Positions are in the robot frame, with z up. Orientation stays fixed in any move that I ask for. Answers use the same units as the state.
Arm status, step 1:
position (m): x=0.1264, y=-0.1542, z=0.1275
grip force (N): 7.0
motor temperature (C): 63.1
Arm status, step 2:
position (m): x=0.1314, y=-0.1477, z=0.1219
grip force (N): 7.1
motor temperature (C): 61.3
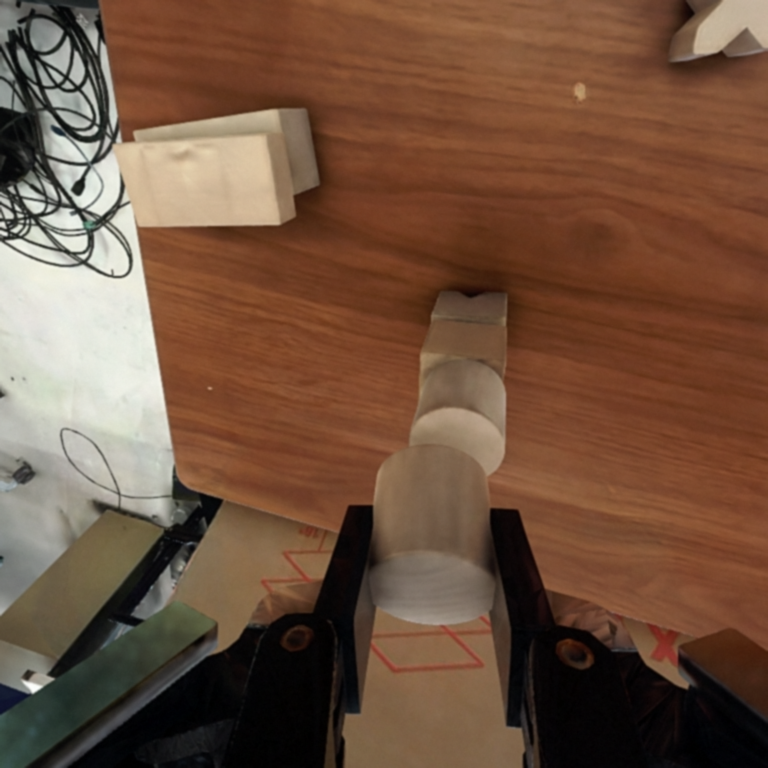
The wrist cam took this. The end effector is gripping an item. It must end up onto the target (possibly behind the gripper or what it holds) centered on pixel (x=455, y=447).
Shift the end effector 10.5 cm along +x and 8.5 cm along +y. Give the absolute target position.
x=0.2364, y=-0.0627, z=0.1219
